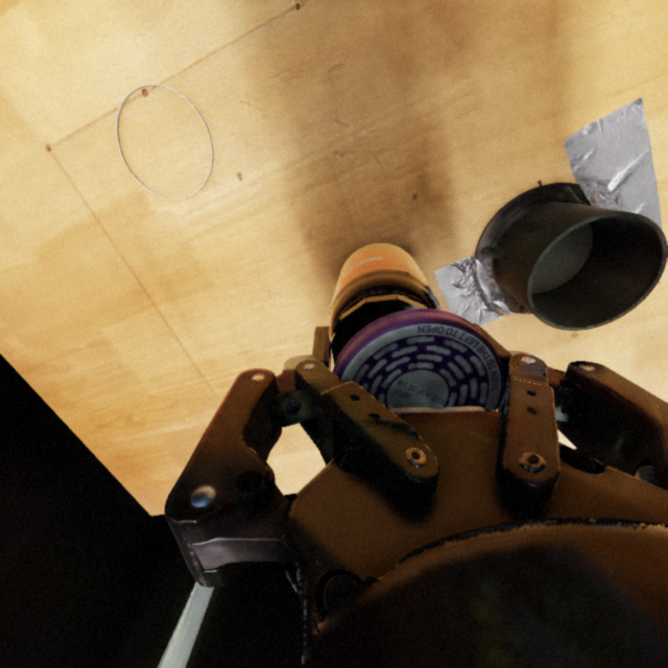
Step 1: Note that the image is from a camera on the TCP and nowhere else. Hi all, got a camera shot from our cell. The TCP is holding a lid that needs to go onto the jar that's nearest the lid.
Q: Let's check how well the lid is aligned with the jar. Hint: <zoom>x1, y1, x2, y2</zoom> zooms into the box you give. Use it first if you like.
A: <zoom>230, 270, 550, 590</zoom>
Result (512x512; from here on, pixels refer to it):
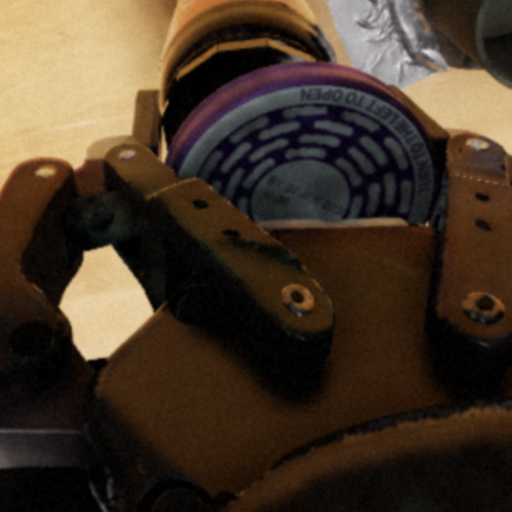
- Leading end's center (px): [292, 184]
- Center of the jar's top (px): [251, 130]
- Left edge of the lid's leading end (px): [164, 209]
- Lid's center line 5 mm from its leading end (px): [297, 195]
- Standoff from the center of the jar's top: 38.8 mm
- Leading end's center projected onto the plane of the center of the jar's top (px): [276, 113]
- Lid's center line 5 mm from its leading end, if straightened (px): [294, 196]

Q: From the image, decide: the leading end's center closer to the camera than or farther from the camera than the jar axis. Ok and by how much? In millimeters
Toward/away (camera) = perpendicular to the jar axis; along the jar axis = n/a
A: Closer, 5.0 mm

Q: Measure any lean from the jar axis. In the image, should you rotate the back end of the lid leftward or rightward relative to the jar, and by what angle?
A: Leftward, 7°

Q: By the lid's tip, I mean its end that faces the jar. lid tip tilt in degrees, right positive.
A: -7
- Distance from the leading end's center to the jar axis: 10.3 mm
